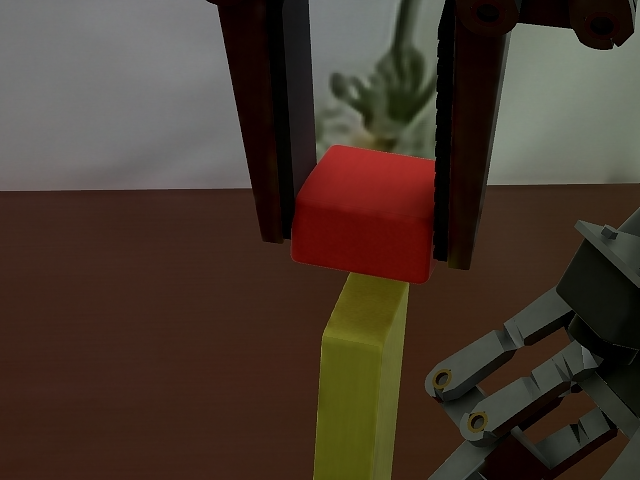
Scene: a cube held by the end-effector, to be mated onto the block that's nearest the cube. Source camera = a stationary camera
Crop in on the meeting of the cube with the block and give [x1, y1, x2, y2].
[270, 130, 510, 370]
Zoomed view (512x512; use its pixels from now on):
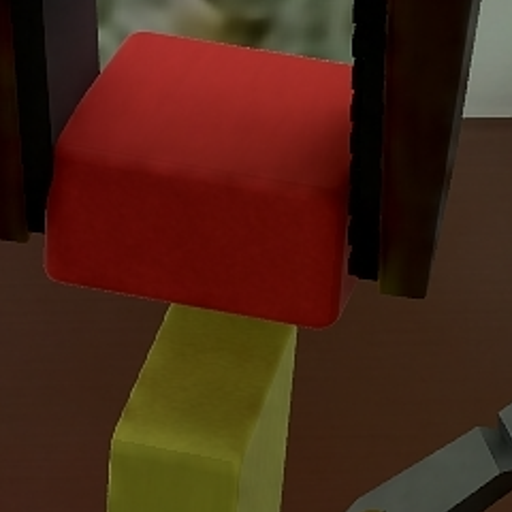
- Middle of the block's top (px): (207,369)
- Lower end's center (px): (223,242)
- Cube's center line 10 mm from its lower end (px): (229,153)
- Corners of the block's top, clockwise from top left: (175,285), (301,307), (241,460), (108,435)
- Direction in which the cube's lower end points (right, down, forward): [-0.04, 0.88, 0.47]
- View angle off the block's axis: 55°
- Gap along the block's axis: 13 mm
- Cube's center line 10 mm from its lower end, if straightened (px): (229,157)
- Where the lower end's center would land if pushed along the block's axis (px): (216,346)
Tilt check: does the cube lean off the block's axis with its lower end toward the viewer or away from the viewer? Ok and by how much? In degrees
Toward, 5°
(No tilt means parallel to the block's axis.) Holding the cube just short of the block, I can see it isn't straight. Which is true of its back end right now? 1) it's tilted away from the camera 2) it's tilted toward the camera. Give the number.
1
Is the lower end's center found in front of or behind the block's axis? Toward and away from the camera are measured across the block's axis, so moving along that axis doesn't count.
Behind
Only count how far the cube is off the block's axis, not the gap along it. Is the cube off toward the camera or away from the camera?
away from the camera
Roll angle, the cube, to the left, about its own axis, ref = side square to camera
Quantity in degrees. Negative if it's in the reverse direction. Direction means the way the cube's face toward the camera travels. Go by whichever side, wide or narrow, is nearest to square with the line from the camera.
13
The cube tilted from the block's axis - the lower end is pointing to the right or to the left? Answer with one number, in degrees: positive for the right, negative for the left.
0
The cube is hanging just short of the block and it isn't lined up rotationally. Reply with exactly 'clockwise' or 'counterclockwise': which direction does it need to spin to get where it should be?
counterclockwise
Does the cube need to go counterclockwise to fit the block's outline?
Yes
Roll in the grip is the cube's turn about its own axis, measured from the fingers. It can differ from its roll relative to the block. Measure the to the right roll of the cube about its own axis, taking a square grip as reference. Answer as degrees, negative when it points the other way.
-4
